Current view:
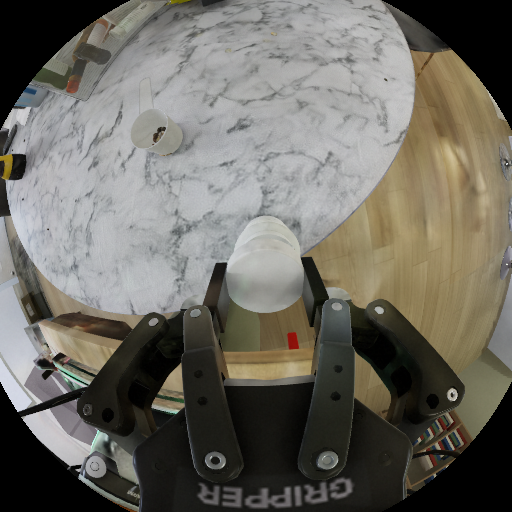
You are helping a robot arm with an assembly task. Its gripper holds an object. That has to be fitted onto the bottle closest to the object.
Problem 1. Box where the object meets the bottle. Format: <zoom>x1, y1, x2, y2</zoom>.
<zoom>200, 210, 310, 320</zoom>
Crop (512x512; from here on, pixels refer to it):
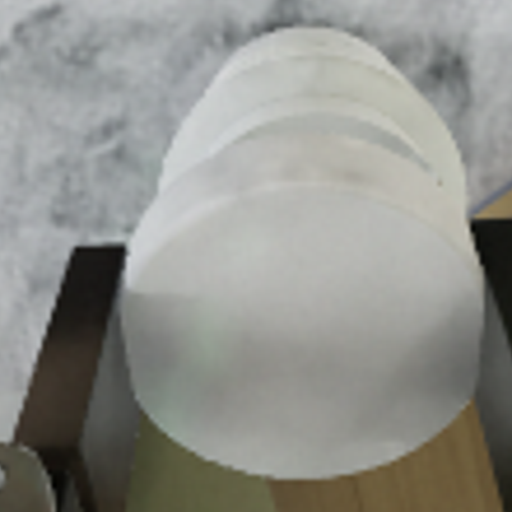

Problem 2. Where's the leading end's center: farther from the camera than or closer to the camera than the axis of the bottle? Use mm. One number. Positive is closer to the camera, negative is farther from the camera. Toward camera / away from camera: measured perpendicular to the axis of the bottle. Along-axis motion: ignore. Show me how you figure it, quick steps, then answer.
Leading end at (302, 291), bottle at (317, 253)
Gap along the axis ≈ 10.6 mm
Pushed straight on, it lands at (302, 265)
Its miss has a component of 10.7 px farther from the camera
Scale that way ≈ 6.62 px/mm
Offset = 10.7 / 6.62 = 1.6 mm
Answer: -1.6

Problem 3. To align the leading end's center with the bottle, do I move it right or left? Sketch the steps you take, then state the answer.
Leading end at (302, 291), bottle at (317, 253)
Gap along the axis ≈ 10.6 mm
Pushed straight on, it lands at (302, 265)
Its miss has a component of 16.0 px left
Scale that way ≈ 6.99 px/mm
Offset = 16.0 / 6.99 = 2.3 mm
Answer: right

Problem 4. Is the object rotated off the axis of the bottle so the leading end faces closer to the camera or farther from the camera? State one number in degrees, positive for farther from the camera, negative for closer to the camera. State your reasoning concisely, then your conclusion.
If it were straight, the object would be seen about 21° from end-on
It's seen about 36° from end-on
Its rear end leans 36 - 21 = 15° farther from the camera, so its leading end points closer to the camera
Answer: -15
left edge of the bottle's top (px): (174, 261)
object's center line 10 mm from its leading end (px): (304, 338)
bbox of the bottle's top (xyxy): [177, 113, 457, 380]
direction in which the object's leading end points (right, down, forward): [0.02, -0.52, 0.86]
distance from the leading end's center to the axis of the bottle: 2.8 mm
